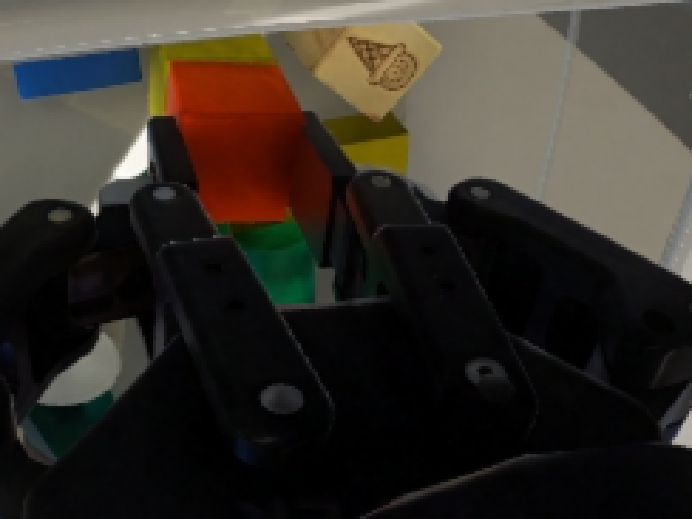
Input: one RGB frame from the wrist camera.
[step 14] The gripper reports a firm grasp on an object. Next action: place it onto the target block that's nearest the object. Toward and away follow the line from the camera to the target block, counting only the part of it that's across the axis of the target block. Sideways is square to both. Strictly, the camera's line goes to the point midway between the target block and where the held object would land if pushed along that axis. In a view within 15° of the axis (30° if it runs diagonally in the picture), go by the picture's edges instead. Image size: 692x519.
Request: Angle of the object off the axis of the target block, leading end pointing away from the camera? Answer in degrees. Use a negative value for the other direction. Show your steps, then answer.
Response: Leading end at (219, 112)
20 mm back along its center line: (234, 153)
If it were straight, that would be at (235, 152)
The difference has a component of 0.4 px away from the camera
At about 3.46 px/mm, that's 0.4 / 3.46 = 0.1 mm
Its tail end leans asin(0.1 / 20) = 0° that way
Answer: 0
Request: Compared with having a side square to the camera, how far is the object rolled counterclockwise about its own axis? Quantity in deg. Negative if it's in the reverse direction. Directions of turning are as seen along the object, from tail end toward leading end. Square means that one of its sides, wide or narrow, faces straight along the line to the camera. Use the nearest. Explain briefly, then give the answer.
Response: Across its leading end, its midline runs from (164, 112) to (271, 113)
Square to the camera, that would run from (167, 131) to (270, 93)
So it's rolled about 24° clockwise
Answer: -24
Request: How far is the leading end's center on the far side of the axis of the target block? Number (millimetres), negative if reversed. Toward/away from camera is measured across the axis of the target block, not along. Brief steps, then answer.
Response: Leading end at (219, 112), target block at (219, 111)
Gap along the axis ≈ 4.2 mm
Pushed straight on, it lands at (215, 105)
Its miss has a component of 7.1 px toward the camera
Scale that way ≈ 3.22 px/mm
Offset = 7.1 / 3.22 = 2.2 mm
Answer: -2.2
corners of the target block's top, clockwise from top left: (164, 61), (280, 60), (268, 156), (160, 160)
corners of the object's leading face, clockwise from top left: (169, 59), (280, 62), (263, 161), (160, 161)
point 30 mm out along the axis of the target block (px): (244, 172)
